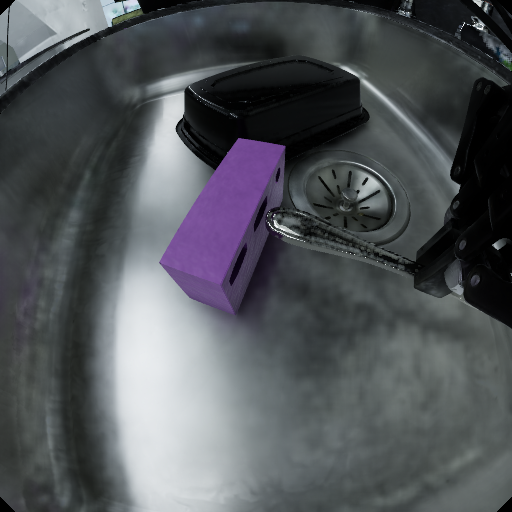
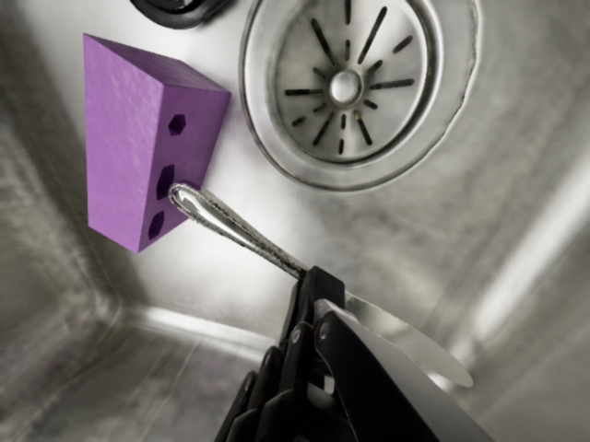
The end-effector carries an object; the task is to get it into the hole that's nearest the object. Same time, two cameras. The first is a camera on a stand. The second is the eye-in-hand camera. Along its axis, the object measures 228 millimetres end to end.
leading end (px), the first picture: [266, 216]
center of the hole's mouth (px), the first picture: [260, 213]
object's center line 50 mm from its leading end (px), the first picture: [351, 246]
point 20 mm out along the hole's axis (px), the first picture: [295, 222]
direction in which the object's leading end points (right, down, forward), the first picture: [-0.92, -0.33, 0.21]
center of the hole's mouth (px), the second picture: [165, 182]
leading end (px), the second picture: [171, 186]
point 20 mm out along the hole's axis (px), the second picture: [197, 202]
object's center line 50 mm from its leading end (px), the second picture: [248, 237]
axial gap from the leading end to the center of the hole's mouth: 3.4 mm
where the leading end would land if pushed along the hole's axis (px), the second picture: [166, 183]
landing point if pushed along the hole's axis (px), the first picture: [260, 215]

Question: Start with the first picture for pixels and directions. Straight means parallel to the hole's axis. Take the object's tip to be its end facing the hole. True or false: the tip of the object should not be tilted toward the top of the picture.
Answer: True

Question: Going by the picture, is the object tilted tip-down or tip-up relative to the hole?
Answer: tip-up

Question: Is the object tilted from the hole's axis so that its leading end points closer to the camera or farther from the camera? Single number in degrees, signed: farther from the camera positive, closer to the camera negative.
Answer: 1

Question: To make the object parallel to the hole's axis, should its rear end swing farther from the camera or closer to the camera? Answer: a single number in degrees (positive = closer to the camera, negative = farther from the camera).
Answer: -1
